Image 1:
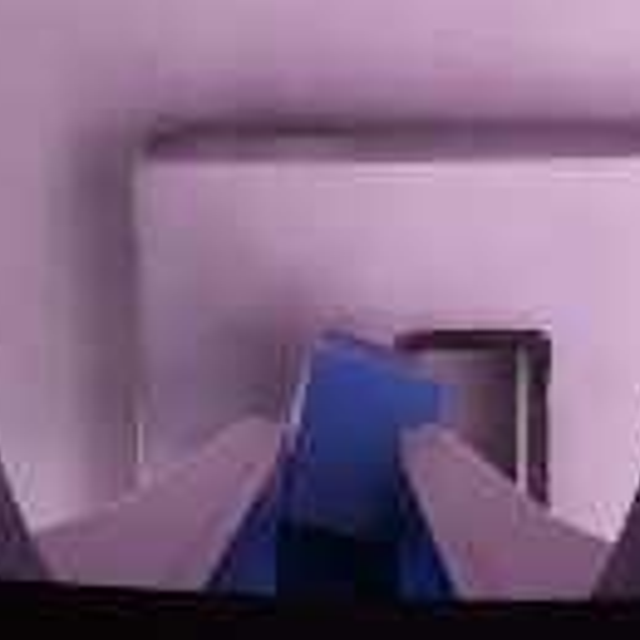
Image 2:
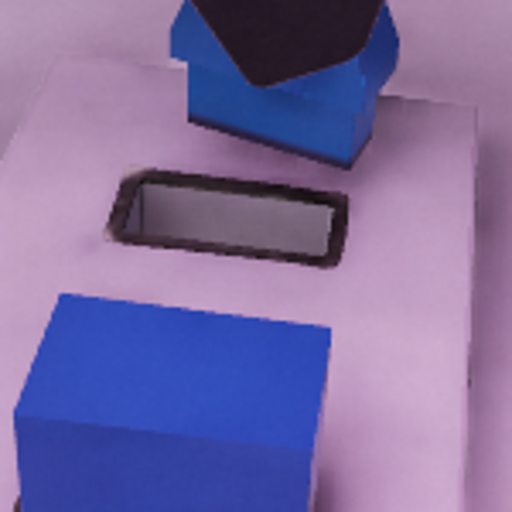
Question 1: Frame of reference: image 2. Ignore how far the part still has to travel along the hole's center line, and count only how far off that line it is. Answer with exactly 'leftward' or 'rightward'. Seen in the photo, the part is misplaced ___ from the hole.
rightward
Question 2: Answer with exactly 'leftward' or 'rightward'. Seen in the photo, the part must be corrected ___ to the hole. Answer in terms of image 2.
leftward
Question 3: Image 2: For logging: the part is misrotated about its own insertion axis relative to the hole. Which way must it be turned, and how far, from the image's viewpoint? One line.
counterclockwise 16 degrees
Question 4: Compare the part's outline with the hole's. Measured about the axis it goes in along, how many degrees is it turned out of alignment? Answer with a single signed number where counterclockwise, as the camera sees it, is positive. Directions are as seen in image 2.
-16 degrees
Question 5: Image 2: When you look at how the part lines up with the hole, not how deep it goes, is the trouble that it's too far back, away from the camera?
Yes
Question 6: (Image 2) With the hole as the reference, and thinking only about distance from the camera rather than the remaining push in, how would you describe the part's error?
Further from the camera than the target
